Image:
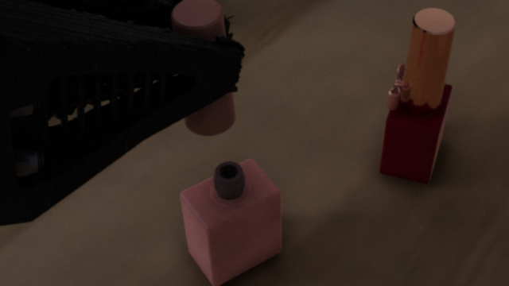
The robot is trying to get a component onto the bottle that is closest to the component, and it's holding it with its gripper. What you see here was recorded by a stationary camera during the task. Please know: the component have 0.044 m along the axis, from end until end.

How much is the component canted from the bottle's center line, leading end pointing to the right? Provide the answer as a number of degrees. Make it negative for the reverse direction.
1.1

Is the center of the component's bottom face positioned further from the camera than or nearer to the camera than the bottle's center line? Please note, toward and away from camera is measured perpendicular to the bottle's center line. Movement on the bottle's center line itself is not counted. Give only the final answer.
Further

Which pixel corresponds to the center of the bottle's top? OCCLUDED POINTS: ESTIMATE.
(228, 171)

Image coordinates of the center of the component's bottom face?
(210, 117)

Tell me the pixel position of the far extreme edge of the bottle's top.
(227, 161)

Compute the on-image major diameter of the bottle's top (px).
29 px

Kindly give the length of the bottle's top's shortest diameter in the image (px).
21 px

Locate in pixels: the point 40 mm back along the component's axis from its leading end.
(198, 22)

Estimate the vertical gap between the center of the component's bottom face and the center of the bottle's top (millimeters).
26.5 mm

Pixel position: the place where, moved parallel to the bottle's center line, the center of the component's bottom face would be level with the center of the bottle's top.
(215, 169)

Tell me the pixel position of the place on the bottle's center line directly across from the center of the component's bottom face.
(224, 119)
